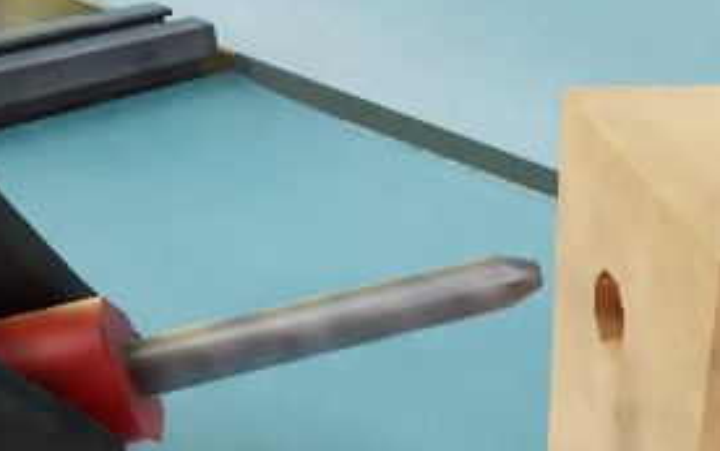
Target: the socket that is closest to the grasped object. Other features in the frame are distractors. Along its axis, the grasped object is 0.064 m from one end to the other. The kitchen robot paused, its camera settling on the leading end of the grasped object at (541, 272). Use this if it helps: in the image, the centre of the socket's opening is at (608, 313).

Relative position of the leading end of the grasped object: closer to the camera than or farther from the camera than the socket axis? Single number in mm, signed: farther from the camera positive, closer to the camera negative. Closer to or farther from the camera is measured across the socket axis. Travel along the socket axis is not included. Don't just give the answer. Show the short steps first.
Leading end at (541, 272), socket at (608, 313)
Gap along the axis ≈ 7.1 mm
Pushed straight in, it lands at (610, 267)
Its miss has a component of 6.7 px closer to the camera
Scale that way ≈ 3.41 px/mm
Offset = 6.7 / 3.41 = 2.0 mm
Answer: -2.0

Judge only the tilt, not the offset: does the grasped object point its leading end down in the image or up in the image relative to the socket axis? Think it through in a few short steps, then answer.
Leading end at (541, 272)
30 mm back along its center line: (224, 349)
If it were straight, that would be at (205, 297)
The difference has a component of 53.0 px down in the image
At about 11.43 px/mm, that's 53.0 / 11.43 = 4.6 mm
Its tail end leans asin(4.6 / 30) = 9° that way, so its leading end points up in the image
Answer: up

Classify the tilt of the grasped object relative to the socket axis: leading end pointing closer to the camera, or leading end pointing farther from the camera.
closer

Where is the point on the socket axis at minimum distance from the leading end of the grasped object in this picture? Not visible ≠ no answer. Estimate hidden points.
(541, 319)

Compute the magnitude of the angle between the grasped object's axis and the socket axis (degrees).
17
